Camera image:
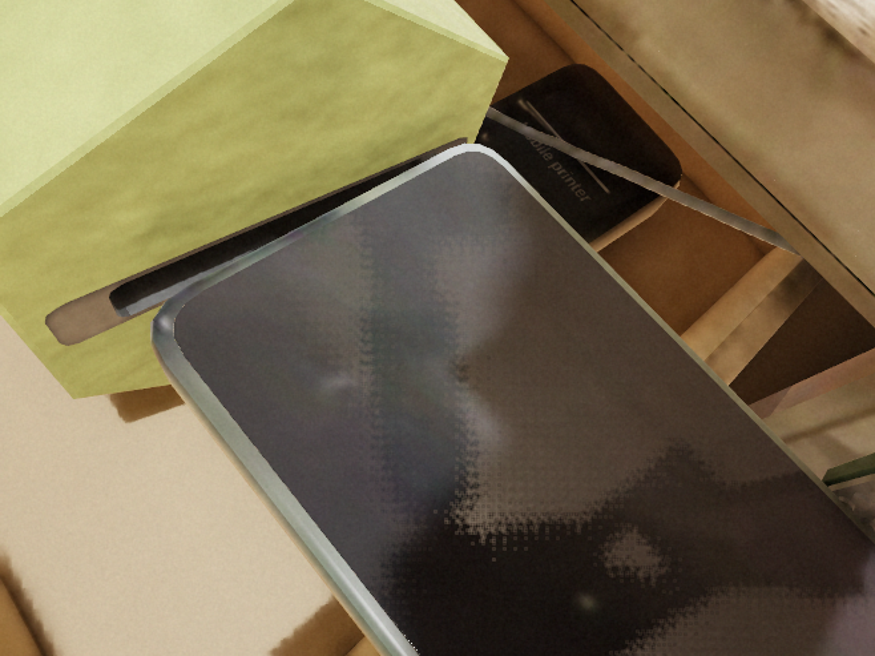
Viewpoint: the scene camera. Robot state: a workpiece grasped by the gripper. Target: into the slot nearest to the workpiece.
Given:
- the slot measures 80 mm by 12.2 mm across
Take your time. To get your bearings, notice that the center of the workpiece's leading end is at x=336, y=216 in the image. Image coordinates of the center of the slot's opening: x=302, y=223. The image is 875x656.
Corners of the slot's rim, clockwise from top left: x=105, y=291, x=441, y=149, x=430, y=178, x=119, y=320
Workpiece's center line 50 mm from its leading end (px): x=509, y=409
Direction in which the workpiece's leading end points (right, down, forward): [-0.68, -0.72, 0.16]
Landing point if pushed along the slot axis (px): x=299, y=170
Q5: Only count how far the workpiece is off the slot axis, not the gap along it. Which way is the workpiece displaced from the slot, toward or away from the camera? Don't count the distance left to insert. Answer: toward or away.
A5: toward
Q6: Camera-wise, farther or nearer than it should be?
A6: Nearer
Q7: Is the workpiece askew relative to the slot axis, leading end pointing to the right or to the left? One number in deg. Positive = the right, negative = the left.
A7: -3
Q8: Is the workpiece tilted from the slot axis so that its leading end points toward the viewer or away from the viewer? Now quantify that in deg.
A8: Toward, 1 degree
